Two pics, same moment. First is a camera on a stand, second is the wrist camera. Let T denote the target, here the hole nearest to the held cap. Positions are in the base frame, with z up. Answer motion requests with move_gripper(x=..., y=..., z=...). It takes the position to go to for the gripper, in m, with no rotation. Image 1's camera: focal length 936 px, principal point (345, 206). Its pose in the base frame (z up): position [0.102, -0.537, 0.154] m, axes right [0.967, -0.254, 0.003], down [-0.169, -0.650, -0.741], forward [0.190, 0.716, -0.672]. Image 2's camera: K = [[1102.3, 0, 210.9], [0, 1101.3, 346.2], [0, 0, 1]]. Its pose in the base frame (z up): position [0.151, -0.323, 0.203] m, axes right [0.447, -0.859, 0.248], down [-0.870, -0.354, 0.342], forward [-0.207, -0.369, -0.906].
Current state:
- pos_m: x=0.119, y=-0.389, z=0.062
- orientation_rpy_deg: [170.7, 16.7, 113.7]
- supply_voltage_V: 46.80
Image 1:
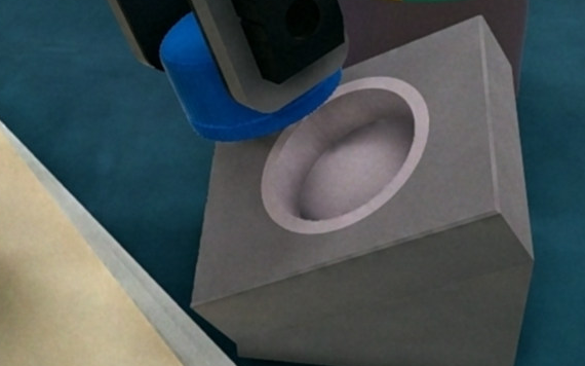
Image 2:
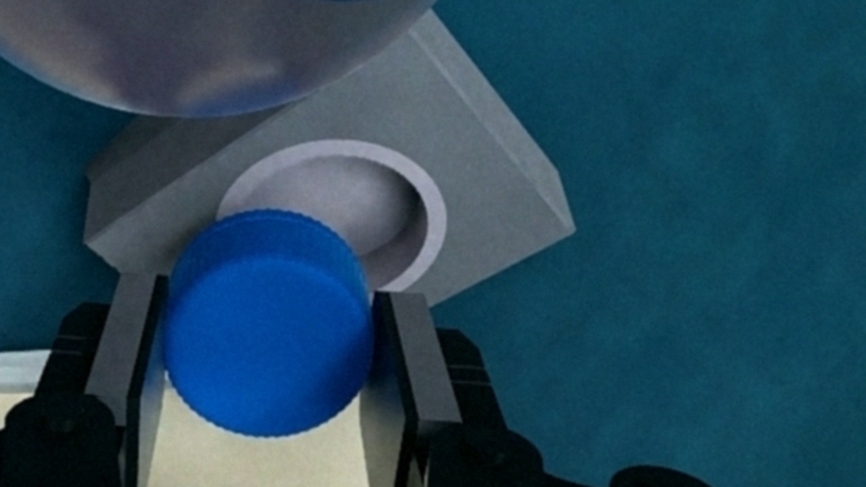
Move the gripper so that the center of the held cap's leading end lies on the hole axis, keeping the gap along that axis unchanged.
move_gripper(x=0.124, y=-0.398, z=0.065)
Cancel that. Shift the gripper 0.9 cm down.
move_gripper(x=0.119, y=-0.389, z=0.053)
